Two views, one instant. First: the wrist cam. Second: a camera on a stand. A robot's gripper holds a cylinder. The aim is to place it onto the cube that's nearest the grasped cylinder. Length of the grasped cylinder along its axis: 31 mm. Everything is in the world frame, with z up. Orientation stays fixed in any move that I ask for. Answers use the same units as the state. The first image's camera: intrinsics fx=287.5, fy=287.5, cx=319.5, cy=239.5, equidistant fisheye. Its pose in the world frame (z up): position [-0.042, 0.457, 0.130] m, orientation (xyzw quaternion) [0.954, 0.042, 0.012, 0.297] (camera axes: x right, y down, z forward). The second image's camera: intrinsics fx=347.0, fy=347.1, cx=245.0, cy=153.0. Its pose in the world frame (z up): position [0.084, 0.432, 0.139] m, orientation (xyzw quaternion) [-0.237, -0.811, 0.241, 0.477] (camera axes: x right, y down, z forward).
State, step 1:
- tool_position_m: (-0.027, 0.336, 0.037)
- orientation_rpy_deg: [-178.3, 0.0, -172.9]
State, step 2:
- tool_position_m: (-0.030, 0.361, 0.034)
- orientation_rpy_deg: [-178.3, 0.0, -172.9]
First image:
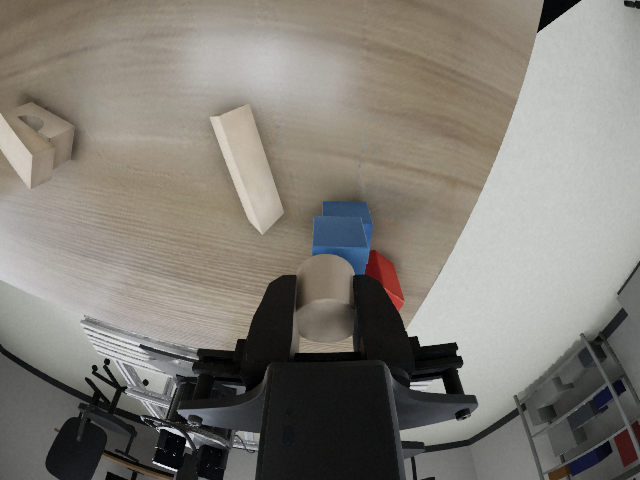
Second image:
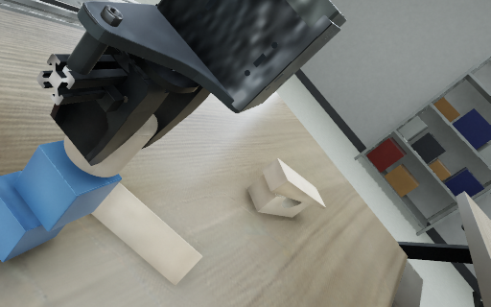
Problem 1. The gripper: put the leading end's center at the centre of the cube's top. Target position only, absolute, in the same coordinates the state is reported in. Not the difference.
(-0.023, 0.363, 0.031)

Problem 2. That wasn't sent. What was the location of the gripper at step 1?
(-0.027, 0.336, 0.037)

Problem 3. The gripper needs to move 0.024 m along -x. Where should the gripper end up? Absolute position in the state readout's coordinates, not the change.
(-0.054, 0.361, 0.034)
